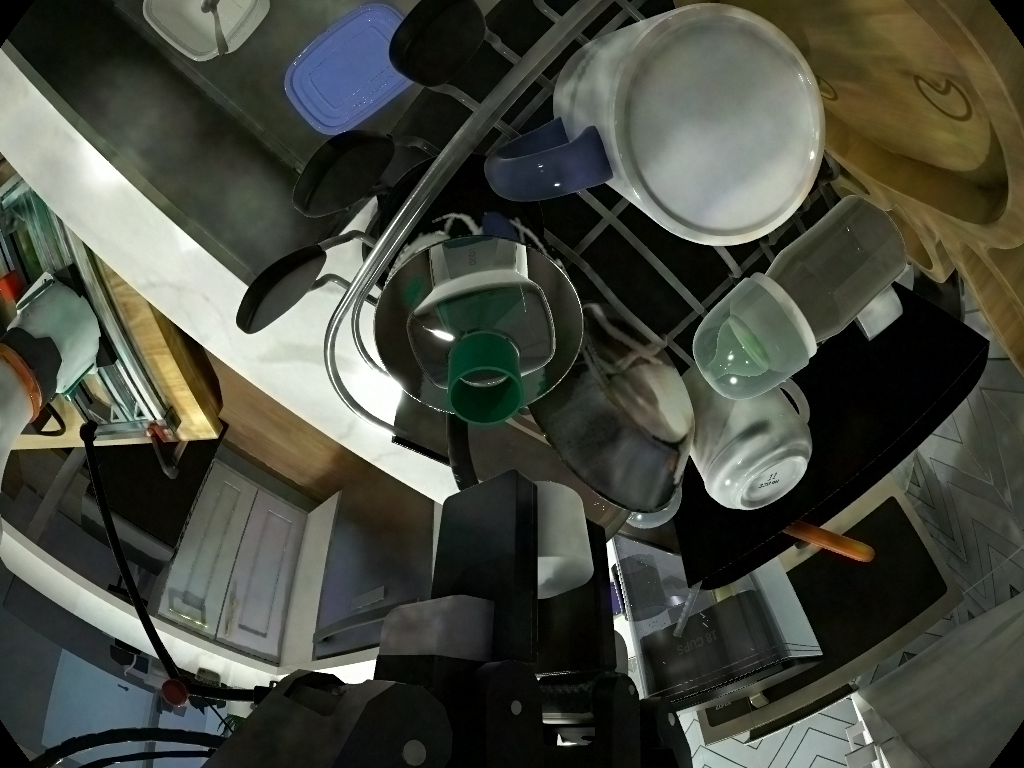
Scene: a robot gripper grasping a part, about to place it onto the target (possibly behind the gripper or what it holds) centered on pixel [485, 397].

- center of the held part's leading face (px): (533,510)
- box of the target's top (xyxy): [447, 367, 524, 425]
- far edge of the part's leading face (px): (534,535)
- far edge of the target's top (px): (489,425)
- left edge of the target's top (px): (447,401)
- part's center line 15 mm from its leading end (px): (538,567)
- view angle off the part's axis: 56°
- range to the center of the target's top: 11.1 cm
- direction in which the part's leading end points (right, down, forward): [-0.04, -0.63, 0.78]
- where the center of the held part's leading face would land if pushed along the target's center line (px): (520,425)
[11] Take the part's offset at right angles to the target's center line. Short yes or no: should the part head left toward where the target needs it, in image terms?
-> Yes
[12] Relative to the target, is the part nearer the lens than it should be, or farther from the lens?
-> Farther
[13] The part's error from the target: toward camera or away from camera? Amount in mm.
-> Away from camera, 12 mm.
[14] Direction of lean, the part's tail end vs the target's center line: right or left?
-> left
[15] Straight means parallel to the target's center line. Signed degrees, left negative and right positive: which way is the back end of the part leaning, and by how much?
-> -3°
